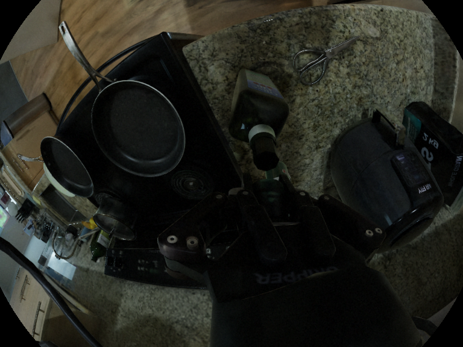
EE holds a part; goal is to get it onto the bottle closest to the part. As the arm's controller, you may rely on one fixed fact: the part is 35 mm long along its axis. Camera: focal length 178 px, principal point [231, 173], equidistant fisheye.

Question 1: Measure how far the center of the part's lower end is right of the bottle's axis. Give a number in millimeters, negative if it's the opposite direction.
-4
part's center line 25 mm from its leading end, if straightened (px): [269, 212]
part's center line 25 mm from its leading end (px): [269, 214]
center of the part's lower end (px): [266, 189]
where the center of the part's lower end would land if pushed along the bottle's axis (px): [263, 167]
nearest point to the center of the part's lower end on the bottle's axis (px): [270, 183]
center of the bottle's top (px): [266, 161]
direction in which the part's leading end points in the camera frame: [0.02, -0.76, 0.65]

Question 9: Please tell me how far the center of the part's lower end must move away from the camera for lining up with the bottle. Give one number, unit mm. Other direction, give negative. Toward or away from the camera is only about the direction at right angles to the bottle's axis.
-7
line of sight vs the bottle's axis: 39°

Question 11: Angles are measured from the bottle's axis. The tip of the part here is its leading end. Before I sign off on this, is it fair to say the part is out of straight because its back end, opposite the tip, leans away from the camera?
Yes

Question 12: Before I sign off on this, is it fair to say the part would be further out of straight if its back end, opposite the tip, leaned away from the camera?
Yes
